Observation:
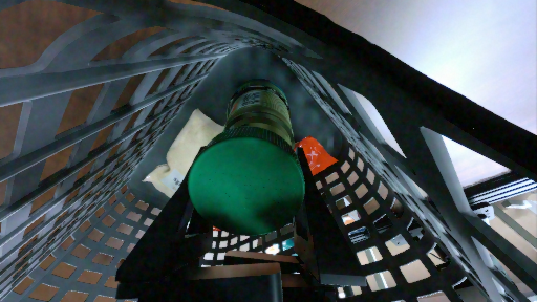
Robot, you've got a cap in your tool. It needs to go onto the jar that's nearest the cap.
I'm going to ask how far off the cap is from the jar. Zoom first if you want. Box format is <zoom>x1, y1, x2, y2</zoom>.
<zoom>170, 50, 360, 240</zoom>
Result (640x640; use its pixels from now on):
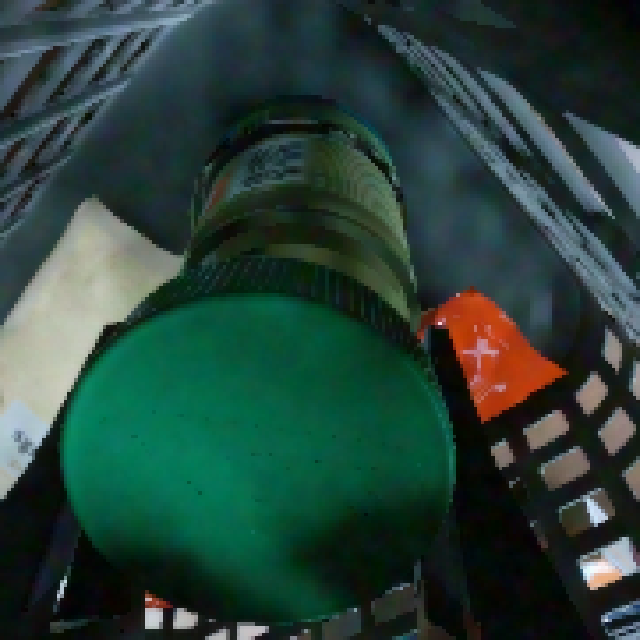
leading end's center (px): (270, 421)
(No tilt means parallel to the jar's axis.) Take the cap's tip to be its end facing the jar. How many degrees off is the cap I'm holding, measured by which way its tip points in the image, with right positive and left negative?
2°
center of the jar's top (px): (294, 350)
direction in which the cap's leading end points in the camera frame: [0.00, -0.37, 0.93]
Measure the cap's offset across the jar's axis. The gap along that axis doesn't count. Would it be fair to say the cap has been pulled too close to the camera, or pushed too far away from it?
pulled
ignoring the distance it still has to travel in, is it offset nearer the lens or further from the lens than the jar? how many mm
nearer the lens, 7.3 mm
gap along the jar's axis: 32.1 mm
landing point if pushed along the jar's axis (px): (282, 325)
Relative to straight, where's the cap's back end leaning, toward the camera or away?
It's leaning toward the camera.
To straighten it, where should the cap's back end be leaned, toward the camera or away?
It should be leaned away from the camera.
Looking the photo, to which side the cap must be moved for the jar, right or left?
Right
